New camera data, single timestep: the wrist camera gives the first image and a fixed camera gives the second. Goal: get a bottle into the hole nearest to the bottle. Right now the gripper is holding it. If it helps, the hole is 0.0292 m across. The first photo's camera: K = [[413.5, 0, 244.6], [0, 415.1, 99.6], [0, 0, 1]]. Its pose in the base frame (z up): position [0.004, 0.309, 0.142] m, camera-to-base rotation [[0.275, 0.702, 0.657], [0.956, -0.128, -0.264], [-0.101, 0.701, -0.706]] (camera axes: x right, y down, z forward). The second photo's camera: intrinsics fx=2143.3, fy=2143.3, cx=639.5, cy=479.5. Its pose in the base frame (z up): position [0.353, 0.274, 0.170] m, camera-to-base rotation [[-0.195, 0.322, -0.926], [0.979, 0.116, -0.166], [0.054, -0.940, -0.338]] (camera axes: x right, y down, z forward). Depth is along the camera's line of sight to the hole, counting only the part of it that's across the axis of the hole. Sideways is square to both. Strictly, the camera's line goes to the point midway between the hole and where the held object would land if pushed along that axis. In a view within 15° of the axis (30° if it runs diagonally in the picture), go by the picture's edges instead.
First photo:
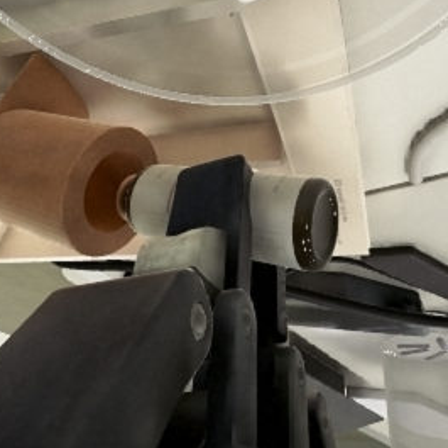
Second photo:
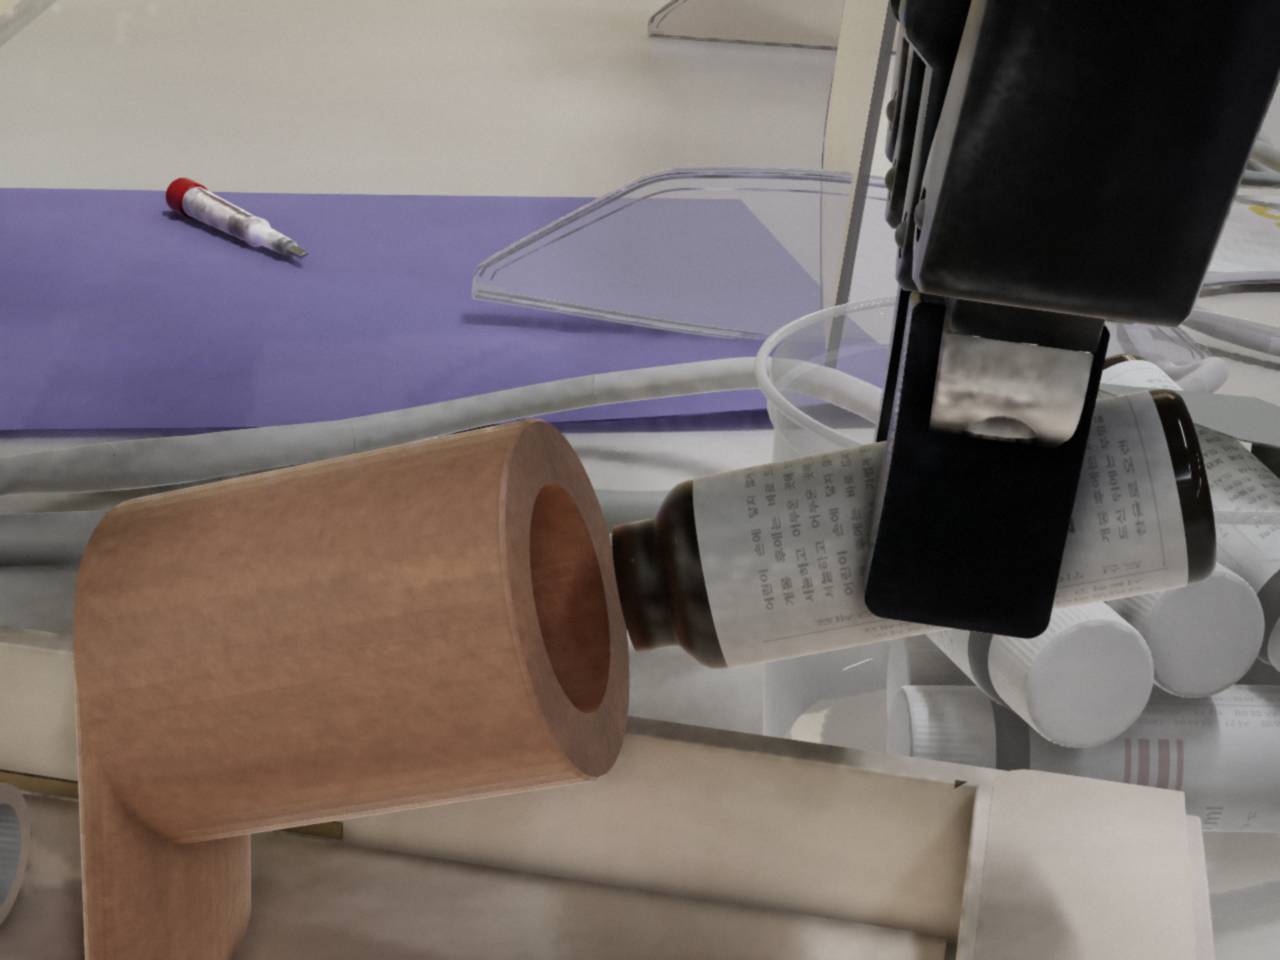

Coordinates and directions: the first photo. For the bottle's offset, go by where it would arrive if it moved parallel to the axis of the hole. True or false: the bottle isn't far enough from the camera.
False

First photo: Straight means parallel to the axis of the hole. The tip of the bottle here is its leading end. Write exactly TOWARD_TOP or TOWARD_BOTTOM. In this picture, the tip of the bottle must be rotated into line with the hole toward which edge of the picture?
TOWARD_TOP

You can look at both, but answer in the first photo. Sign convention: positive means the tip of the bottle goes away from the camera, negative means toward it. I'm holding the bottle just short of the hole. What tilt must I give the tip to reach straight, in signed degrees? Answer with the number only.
-6

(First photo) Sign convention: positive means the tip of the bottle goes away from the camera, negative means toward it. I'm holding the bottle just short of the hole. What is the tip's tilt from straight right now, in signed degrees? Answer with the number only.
6

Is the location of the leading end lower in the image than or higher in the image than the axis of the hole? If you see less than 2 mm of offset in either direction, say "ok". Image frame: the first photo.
ok

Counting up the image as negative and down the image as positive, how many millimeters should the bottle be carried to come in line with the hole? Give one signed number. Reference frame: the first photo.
-0.6 mm
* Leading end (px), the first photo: [134, 197]
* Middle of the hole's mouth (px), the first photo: [117, 190]
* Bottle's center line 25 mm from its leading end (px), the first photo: [190, 205]
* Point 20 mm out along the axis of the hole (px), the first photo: [161, 202]
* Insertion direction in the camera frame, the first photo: [-0.88, -0.10, 0.47]
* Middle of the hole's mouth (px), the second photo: [571, 597]
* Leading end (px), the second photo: [627, 589]
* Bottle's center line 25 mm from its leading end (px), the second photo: [826, 551]
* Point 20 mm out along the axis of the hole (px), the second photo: [724, 570]
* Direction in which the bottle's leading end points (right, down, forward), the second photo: [-0.97, 0.19, 0.13]
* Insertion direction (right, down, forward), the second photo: [-0.95, 0.18, 0.26]
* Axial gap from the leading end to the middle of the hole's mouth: 7.6 mm
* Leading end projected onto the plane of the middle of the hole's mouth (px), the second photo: [569, 599]
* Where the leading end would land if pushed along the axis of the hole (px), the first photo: [118, 193]

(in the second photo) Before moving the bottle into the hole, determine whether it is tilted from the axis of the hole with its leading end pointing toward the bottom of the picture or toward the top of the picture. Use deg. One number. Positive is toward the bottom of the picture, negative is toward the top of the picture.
+1
